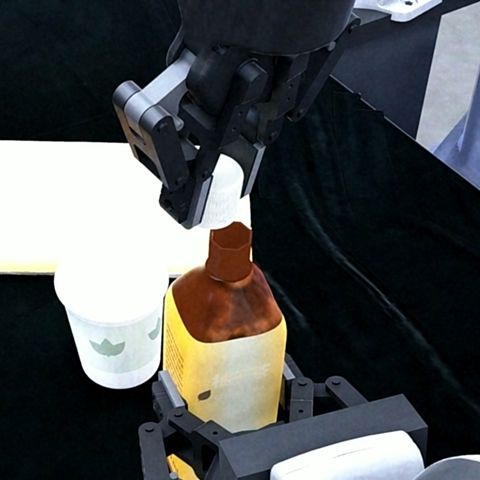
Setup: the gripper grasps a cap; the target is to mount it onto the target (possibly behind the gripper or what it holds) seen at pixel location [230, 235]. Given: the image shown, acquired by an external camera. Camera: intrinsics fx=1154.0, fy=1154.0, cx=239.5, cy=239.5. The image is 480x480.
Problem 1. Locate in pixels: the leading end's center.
[208, 208]

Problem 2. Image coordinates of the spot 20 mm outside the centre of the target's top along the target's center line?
[232, 206]

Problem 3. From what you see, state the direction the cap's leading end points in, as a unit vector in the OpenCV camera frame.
[-0.14, 0.70, 0.70]

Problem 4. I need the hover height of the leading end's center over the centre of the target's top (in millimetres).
20.3 mm

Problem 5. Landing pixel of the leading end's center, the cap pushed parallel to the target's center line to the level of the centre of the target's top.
[206, 238]

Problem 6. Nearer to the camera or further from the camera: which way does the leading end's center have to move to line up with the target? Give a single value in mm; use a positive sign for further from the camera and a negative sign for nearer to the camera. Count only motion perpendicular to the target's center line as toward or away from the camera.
3.0

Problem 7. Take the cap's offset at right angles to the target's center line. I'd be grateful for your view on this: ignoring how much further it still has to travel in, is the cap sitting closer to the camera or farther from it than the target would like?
closer

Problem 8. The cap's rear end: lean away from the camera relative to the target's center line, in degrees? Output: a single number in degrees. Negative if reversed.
0

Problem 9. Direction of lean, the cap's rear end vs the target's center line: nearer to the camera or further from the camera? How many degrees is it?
0°

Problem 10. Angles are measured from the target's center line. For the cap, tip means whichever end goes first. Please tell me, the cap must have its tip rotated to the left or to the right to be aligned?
To the right.
